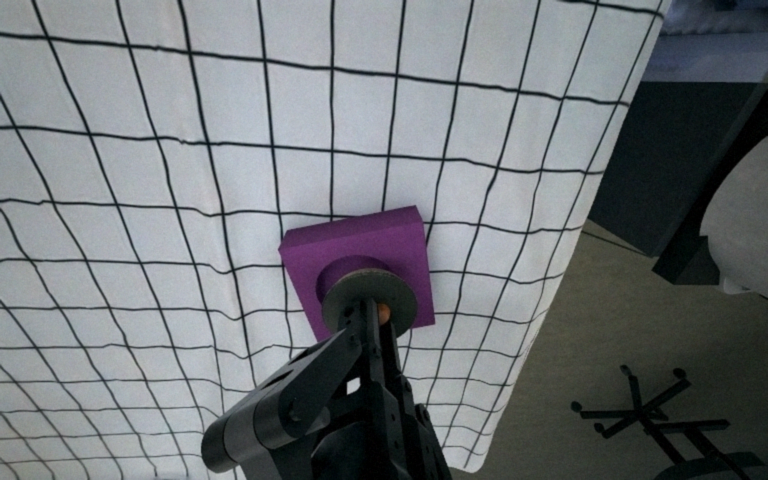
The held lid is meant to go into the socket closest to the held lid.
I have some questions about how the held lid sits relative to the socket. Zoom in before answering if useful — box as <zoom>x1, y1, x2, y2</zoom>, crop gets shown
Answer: <zoom>250, 160, 470, 380</zoom>
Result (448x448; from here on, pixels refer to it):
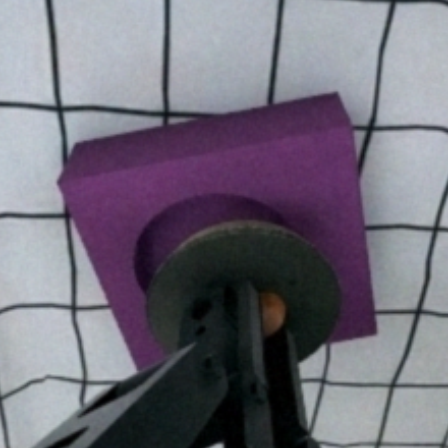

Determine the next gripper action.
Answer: Shift the held lid 8.4 mm left and 8.9 mm away from the camera. Then slide it straight in.
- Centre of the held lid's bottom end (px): (243, 285)
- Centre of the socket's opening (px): (218, 264)
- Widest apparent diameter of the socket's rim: 169 px
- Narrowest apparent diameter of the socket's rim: 132 px
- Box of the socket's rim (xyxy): [133, 193, 301, 326]
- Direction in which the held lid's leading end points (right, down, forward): [-0.08, -0.48, 0.87]
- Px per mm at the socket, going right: 2.8
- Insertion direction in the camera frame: [-0.08, -0.49, 0.87]
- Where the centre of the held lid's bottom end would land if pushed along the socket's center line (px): (241, 243)
